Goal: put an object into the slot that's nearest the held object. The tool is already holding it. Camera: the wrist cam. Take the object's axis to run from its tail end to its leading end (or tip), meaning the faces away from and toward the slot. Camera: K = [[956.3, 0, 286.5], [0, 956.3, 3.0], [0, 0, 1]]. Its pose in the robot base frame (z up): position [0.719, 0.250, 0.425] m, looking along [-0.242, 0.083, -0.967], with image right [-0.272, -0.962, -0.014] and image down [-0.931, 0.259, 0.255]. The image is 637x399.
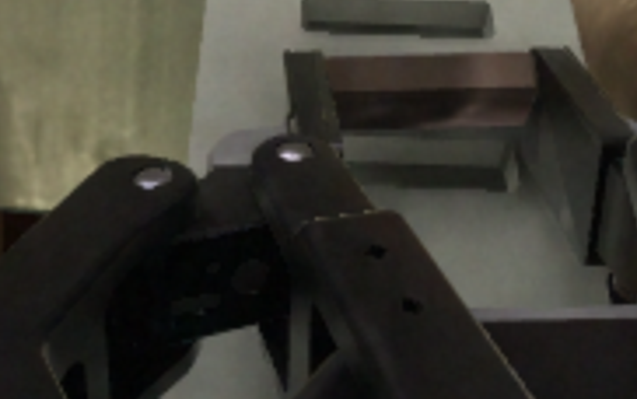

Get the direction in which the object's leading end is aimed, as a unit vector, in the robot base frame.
[-0.71, 0.22, -0.68]

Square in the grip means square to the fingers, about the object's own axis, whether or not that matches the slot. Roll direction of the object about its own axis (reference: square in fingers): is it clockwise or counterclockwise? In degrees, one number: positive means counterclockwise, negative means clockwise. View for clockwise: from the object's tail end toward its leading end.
1
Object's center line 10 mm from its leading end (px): (428, 83)
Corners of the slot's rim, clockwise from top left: (298, 134), (512, 142), (520, 192), (296, 183)
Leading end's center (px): (421, 109)

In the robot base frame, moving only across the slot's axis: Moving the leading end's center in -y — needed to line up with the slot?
No
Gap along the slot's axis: 5.9 mm

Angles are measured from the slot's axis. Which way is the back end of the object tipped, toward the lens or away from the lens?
Toward the lens

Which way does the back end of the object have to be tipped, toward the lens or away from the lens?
Away from the lens
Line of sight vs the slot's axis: 34°
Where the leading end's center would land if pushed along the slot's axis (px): (417, 127)

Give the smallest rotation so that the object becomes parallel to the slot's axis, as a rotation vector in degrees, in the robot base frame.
[3, 9, -1]
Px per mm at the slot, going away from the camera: 4.5

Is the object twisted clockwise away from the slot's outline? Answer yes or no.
No

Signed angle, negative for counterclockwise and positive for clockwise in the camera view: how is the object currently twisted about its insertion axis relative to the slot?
-4°

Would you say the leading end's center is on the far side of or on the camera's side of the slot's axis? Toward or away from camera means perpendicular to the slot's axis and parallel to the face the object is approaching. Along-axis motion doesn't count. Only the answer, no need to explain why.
Far side
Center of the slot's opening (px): (407, 162)
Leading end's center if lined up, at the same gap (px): (410, 144)
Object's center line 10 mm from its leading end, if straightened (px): (428, 75)
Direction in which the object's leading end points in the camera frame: [-0.01, 0.54, 0.84]
